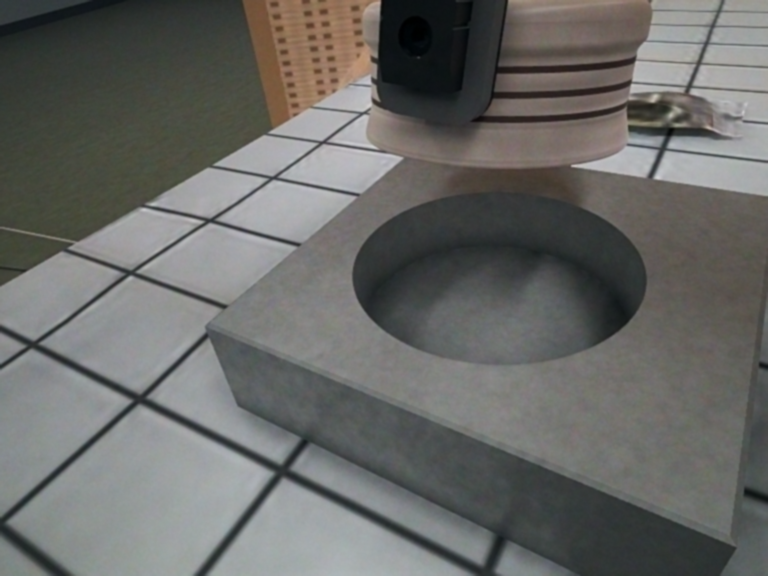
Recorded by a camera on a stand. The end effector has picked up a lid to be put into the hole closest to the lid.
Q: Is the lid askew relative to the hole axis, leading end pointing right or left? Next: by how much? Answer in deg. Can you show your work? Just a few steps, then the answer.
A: Leading end at [491, 134]
10 mm back along its center line: [494, 93]
If it were straight, that would be at [492, 95]
The difference has a component of 2.2 px right
At about 4.12 px/mm, that's 2.2 / 4.12 = 0.5 mm
Its tail end leans asin(0.5 / 10) = 3° that way, so its leading end points left
So: Left, 3 degrees
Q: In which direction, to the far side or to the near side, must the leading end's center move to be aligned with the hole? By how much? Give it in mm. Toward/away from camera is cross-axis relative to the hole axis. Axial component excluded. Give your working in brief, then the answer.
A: Leading end at [491, 134], hole at [492, 261]
Gap along the axis ≈ 18.0 mm
Pushed straight in, it lands at [490, 196]
Its miss has a component of 64.3 px to the far side
Scale that way ≈ 2.1 px/mm
Offset = 64.3 / 2.1 = 30.6 mm
So: Near side, 30.6 mm
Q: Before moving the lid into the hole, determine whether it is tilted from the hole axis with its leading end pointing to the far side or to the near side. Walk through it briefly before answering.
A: Leading end at [491, 134]
10 mm back along its center line: [494, 93]
If it were straight, that would be at [492, 95]
The difference has a component of 2.7 px to the far side
At about 1.43 px/mm, that's 2.7 / 1.43 = 1.9 mm
Its tail end leans asin(1.9 / 10) = 11° that way, so its leading end points to the near side
So: Near side
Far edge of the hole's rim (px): [493, 192]
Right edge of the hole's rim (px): [643, 263]
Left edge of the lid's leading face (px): [368, 131]
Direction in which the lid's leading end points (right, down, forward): [0.02, 0.88, 0.47]
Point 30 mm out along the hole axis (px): [495, 139]
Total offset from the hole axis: 30.7 mm
